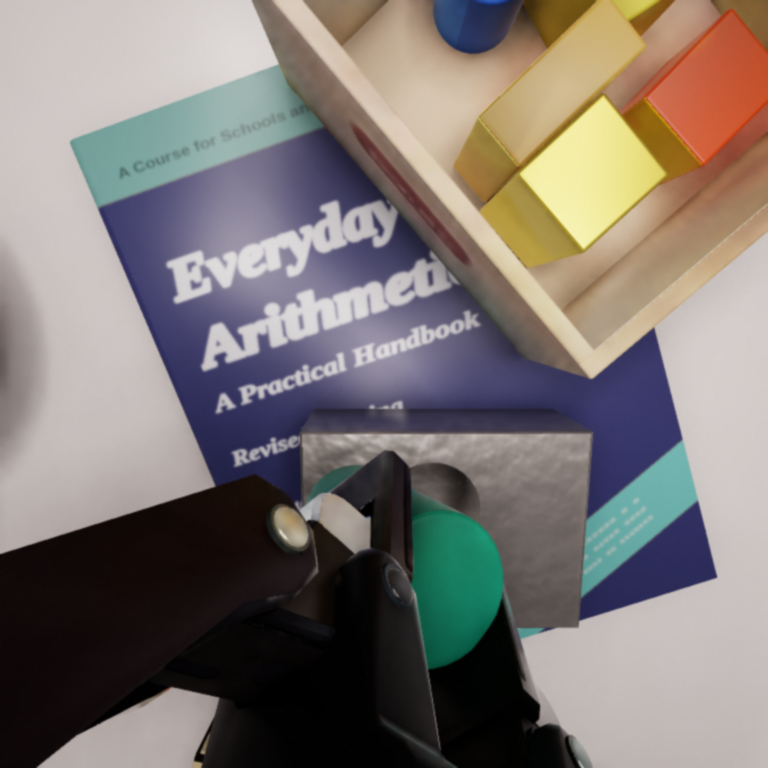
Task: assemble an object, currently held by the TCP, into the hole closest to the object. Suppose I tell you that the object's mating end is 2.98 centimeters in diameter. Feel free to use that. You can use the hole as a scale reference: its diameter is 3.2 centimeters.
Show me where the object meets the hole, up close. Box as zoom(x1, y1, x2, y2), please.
zoom(140, 340, 550, 750)
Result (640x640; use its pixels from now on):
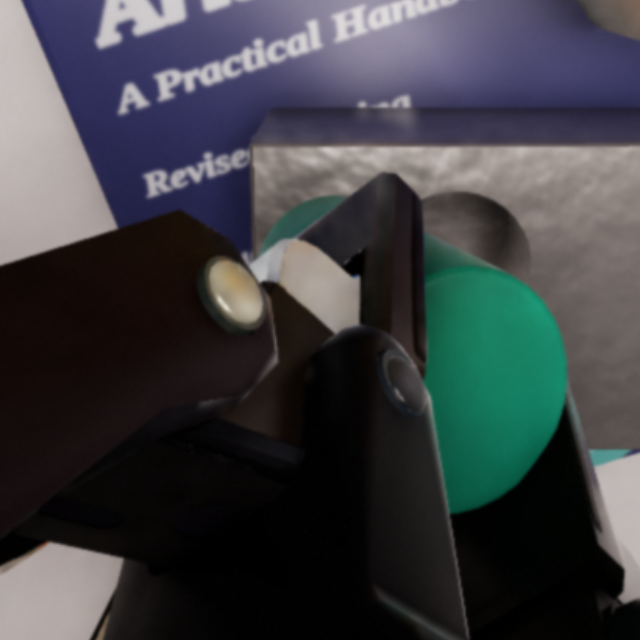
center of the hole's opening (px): (454, 265)
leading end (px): (329, 270)
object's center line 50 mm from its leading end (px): (430, 361)
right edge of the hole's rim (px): (531, 259)
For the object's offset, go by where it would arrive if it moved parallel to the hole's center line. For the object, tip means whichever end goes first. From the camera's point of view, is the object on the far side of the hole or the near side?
The near side
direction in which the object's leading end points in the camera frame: [-0.34, 0.01, 0.94]
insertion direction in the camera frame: [-0.02, -0.16, 0.99]
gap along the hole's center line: 7.0 mm
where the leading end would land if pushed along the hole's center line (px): (331, 255)
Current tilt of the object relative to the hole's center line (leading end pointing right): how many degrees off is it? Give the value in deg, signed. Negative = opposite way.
-19
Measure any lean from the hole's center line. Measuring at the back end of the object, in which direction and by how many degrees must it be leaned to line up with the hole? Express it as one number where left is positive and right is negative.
+19°
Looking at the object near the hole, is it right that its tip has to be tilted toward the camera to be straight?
Yes
